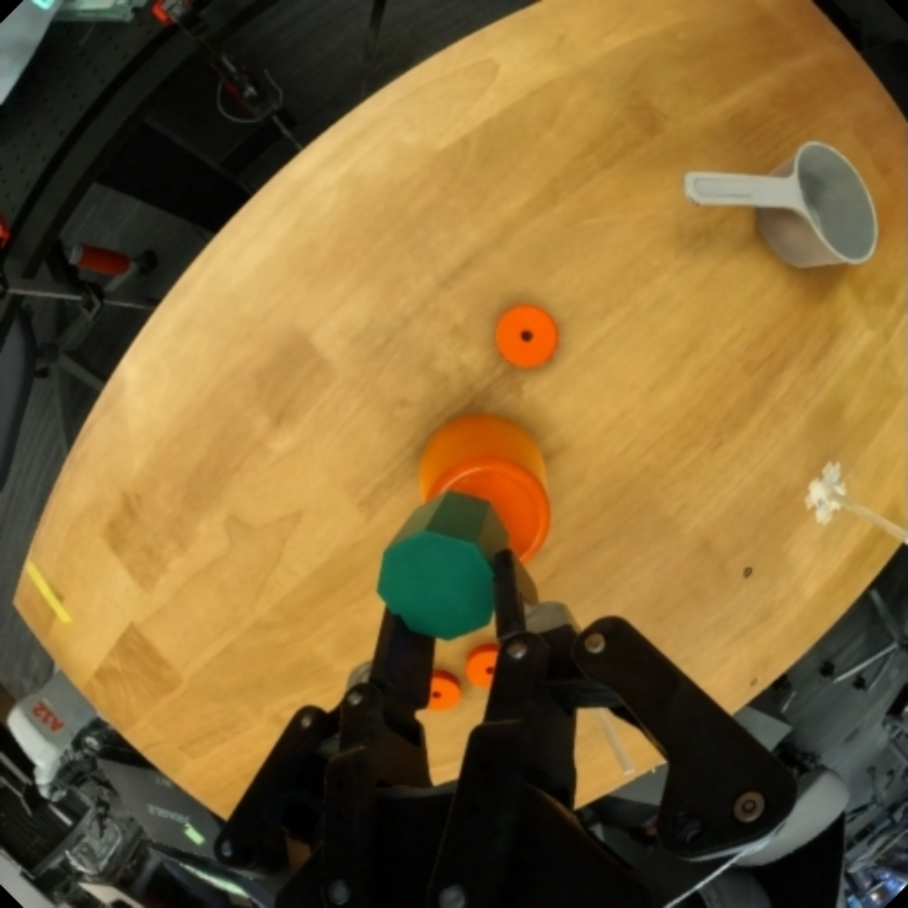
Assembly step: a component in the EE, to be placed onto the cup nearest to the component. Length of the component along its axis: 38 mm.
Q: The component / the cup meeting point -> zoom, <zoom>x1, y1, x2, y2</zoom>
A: <zoom>320, 390, 590, 660</zoom>
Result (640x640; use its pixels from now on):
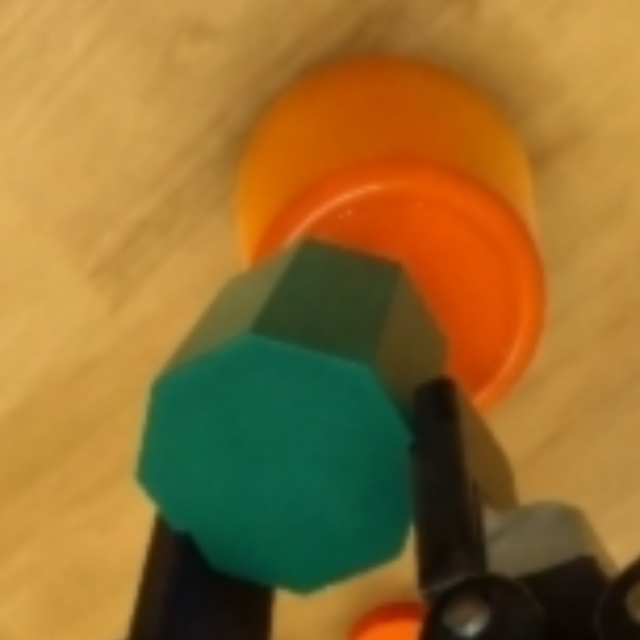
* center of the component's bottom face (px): (327, 352)
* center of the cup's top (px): (397, 316)
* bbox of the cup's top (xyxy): [256, 177, 536, 442]
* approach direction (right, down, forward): [0.04, -0.19, 0.98]
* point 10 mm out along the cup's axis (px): (399, 335)
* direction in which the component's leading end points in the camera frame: [0.17, -0.23, 0.96]
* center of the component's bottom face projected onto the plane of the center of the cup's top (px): (330, 305)
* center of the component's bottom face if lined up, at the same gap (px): (402, 364)
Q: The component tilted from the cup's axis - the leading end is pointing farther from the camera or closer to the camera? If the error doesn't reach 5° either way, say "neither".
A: neither
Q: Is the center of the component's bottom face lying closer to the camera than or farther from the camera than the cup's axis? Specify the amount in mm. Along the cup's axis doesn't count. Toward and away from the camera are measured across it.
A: 2.4 mm closer
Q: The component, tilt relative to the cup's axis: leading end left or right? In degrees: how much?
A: 8° right
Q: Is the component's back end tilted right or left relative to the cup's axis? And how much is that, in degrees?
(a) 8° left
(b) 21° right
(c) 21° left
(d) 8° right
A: a
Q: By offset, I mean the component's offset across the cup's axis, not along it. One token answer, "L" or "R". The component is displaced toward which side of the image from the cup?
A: L
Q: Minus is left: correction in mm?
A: 12.2 mm
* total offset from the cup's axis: 12.5 mm
